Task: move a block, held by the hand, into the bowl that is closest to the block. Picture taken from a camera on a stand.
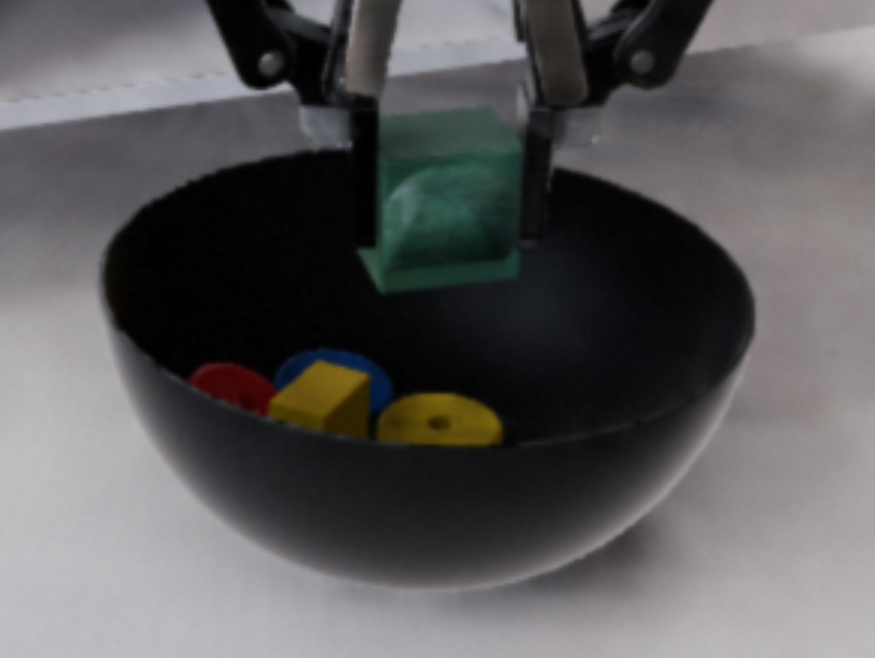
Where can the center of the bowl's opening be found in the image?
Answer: (421, 272)
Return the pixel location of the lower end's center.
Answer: (433, 261)
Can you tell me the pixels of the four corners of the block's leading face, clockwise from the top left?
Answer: (351, 243), (484, 229), (520, 280), (379, 294)
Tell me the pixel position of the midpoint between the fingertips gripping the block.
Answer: (443, 239)
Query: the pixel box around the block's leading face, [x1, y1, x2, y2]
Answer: [351, 229, 520, 294]
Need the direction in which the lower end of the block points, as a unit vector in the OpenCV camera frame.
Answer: [0.03, 0.84, 0.54]
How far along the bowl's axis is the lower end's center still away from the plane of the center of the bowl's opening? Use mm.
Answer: 3.8 mm
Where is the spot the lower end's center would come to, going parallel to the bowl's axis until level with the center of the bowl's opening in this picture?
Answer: (432, 274)
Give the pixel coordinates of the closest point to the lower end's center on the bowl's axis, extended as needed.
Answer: (422, 259)
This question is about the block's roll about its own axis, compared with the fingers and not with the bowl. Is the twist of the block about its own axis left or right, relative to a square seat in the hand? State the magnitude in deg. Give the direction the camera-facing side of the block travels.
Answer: right, 14.5 degrees
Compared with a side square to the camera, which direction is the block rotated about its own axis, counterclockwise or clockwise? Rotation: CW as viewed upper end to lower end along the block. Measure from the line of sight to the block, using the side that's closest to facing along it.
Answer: counterclockwise
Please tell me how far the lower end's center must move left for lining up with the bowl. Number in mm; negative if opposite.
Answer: 2.8
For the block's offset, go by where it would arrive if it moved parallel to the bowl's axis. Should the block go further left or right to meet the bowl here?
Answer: left
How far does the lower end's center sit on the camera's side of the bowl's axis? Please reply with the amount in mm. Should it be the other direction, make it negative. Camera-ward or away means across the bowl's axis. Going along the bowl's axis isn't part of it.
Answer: 0.6
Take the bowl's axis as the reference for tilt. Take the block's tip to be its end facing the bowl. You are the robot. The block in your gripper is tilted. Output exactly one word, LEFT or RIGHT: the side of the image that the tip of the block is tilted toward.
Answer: RIGHT
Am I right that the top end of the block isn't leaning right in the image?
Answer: Yes
